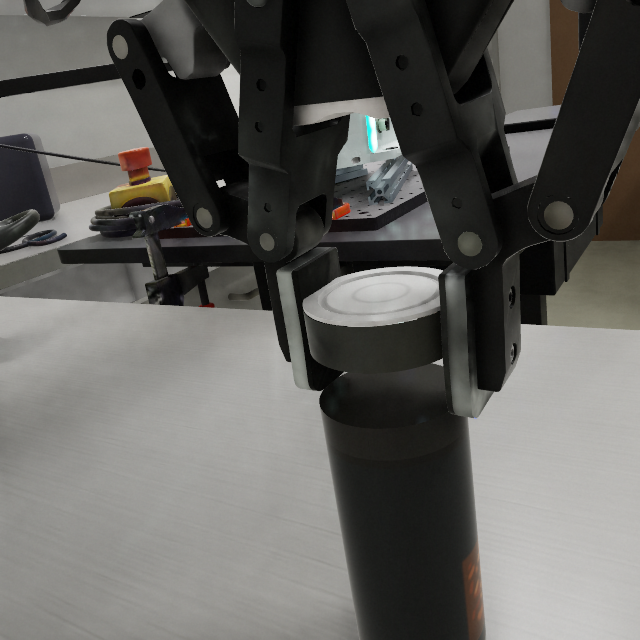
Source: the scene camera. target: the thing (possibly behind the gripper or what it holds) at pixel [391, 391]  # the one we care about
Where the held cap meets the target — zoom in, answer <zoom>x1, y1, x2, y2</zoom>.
<zoom>260, 260, 540, 540</zoom>
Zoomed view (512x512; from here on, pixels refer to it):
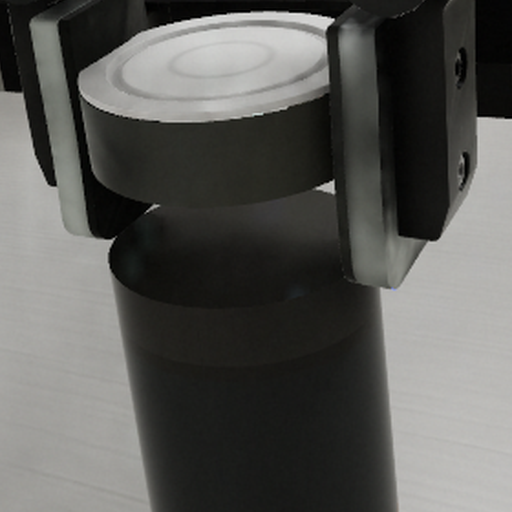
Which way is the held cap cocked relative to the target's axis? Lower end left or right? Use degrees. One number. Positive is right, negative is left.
0
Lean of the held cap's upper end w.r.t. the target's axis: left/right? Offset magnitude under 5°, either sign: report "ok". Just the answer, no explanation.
ok
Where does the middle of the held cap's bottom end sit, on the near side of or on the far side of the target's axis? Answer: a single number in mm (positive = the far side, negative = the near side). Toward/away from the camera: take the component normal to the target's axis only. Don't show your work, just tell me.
-5
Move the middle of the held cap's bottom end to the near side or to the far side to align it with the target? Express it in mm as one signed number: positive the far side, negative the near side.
5
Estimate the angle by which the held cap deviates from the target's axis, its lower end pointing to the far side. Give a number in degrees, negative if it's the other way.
1
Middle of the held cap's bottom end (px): x=231, y=142
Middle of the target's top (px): x=239, y=239
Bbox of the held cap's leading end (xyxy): [91, 90, 375, 207]
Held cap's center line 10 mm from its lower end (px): x=223, y=77
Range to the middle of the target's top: 17.6 cm
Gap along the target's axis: 18 mm
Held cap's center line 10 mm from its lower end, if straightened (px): x=223, y=76
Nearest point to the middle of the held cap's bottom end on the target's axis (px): x=225, y=131
